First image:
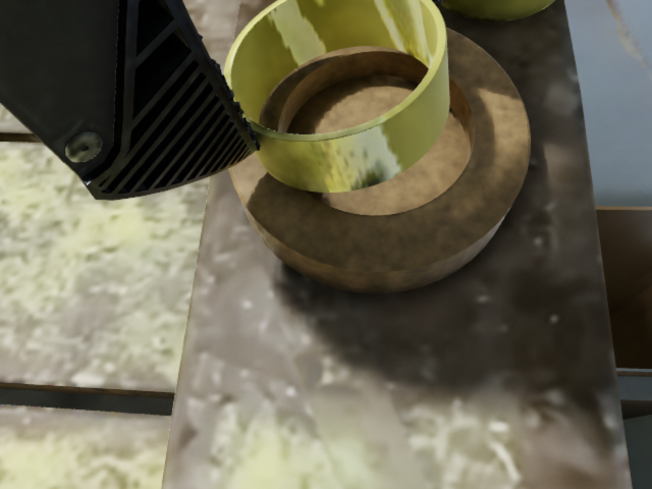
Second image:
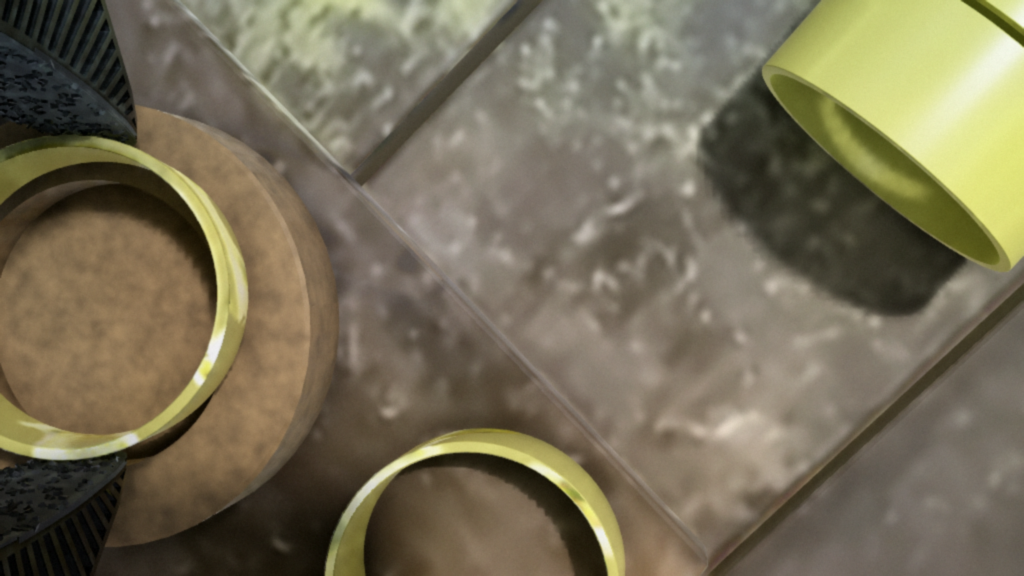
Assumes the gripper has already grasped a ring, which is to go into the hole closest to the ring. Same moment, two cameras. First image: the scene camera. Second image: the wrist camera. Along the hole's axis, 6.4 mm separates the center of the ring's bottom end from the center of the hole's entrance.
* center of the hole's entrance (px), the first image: (375,127)
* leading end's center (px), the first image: (347,112)
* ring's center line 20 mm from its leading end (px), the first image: (330,51)
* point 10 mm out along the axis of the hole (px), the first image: (376,104)
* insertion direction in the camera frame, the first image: [0.05, 0.38, 0.92]
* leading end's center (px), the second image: (102,297)
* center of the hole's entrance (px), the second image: (93,325)
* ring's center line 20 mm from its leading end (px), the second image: (67,296)
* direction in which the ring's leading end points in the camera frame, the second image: [-0.07, 0.02, 1.00]
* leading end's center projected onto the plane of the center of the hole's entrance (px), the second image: (119,296)
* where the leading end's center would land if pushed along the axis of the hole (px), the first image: (347,127)

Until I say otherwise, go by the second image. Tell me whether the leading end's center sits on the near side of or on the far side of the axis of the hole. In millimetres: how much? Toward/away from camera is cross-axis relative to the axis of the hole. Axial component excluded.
near side, 6 mm

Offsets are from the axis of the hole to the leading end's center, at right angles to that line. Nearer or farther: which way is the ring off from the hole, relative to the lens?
Nearer

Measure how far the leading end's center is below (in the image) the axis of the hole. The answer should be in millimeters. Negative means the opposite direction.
-5

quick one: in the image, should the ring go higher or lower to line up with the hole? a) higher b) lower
b

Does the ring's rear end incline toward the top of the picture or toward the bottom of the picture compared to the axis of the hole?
up

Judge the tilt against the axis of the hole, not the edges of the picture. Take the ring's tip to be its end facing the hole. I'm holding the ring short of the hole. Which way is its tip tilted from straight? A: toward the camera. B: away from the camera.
B

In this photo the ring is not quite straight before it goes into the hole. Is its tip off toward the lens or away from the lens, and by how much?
Away from the lens, 13°
